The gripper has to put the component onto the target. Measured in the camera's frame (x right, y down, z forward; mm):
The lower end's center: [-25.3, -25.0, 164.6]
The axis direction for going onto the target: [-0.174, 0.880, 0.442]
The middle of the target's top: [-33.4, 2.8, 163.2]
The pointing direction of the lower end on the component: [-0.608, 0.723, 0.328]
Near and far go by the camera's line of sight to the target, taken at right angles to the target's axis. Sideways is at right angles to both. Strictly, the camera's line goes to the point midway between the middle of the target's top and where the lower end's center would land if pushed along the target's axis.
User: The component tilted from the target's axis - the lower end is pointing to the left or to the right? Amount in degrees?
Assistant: left, 27°
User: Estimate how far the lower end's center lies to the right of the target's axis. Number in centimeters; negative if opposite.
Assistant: 0.5
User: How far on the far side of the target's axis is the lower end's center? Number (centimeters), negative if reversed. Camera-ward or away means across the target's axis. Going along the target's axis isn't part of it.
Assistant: 1.3
